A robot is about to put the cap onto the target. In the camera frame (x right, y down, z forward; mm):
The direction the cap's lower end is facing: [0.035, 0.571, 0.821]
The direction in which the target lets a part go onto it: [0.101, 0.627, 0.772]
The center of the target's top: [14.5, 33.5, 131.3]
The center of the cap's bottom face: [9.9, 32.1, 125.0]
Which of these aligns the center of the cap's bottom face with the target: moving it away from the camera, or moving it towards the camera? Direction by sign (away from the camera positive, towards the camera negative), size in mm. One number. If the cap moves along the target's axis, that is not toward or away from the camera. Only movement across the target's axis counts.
2.9
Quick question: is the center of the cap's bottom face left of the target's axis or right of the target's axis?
left
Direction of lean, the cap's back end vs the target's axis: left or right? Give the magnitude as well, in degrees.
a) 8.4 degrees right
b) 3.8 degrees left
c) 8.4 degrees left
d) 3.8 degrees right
d
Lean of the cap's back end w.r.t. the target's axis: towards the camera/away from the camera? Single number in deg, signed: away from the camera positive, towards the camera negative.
-4.3
